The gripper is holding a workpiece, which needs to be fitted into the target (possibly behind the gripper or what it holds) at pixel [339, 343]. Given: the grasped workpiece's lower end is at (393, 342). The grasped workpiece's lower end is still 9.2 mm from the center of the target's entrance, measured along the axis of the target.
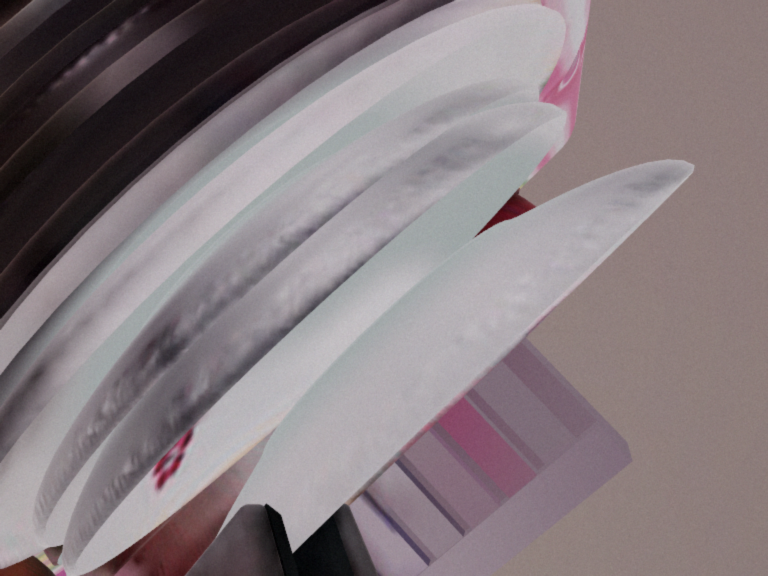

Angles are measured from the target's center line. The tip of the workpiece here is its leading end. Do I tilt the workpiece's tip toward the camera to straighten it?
Yes.
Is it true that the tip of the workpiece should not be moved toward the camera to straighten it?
No
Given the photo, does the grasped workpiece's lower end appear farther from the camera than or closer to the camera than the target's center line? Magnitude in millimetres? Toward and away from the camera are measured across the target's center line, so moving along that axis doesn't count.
Unclear from this view: somewhere between 4.0 mm closer and 9.0 mm farther. I'd look again from closer, or from another side.
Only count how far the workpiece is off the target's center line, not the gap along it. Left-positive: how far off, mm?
-10.2 mm
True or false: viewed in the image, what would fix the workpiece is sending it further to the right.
False
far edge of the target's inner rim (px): (356, 352)
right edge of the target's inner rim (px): (550, 144)
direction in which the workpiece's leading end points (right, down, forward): [-0.68, -0.71, 0.19]
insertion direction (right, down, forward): [-0.69, -0.72, 0.10]
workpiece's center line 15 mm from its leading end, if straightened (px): (434, 385)
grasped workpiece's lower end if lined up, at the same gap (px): (363, 370)
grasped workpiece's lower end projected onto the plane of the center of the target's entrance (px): (368, 316)
